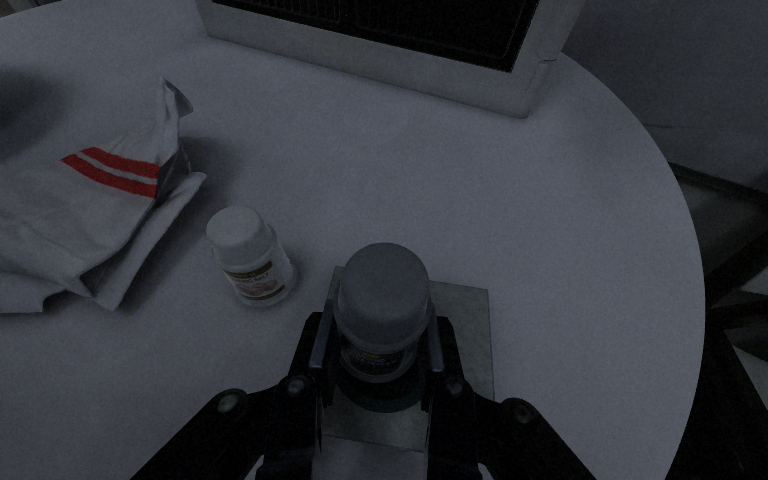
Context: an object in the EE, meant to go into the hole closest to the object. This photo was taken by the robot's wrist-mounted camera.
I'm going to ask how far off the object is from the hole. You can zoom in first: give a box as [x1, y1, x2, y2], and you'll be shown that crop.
[300, 260, 500, 460]
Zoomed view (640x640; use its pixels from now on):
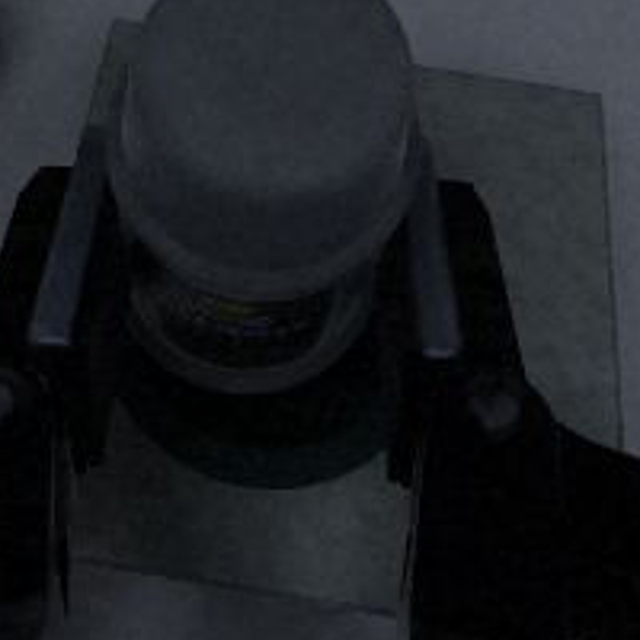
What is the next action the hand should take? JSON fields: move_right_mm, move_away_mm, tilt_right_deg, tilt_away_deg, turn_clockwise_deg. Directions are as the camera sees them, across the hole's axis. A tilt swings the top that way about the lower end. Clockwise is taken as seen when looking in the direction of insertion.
{"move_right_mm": 5.2, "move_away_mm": -3.8, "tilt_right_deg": 0, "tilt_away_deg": 1, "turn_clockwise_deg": 0}
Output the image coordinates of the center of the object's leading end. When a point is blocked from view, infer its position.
[246, 243]
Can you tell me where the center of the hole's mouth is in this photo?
[272, 282]
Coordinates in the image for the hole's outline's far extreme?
[295, 144]
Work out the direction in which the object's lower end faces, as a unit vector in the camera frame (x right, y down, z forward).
[-0.06, 0.55, 0.83]
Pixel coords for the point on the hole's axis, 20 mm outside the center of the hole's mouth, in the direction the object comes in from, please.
[281, 246]
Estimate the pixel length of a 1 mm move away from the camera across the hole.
6.3
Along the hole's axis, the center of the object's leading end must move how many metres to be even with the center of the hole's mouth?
Can't tell exactly when looking along the axis: probably 0.0000 to 0.0160 m. A look from the side would help.
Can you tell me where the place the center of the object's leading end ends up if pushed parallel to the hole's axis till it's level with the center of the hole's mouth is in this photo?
[245, 252]
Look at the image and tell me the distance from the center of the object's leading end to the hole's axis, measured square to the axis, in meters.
0.0065 m
